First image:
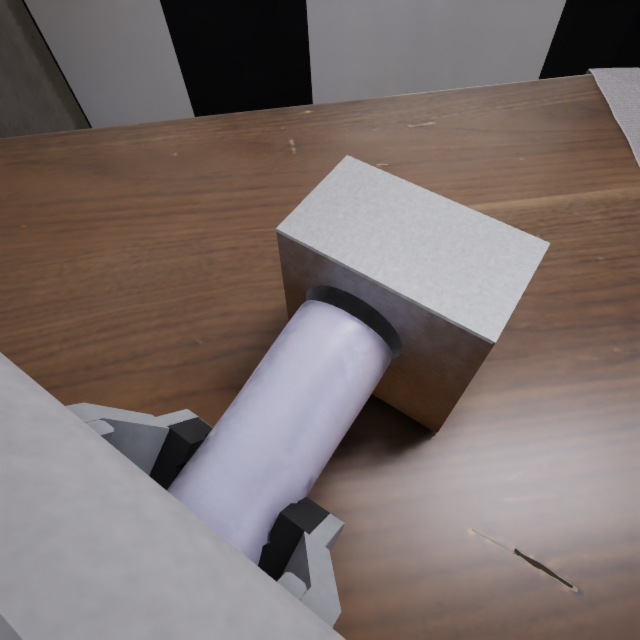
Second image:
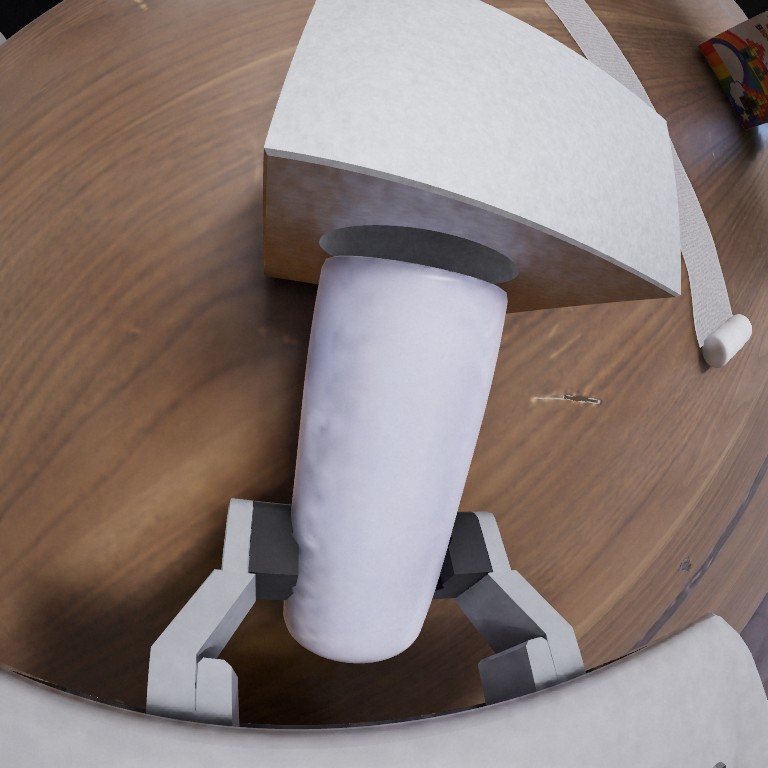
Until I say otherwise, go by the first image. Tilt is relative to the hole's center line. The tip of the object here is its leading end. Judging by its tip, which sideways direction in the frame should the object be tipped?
Right

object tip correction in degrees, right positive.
3

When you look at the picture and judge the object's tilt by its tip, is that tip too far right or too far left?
The tip is too far left.

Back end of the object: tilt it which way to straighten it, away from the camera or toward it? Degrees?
Toward the camera, 8°

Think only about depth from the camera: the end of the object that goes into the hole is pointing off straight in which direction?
Toward the camera
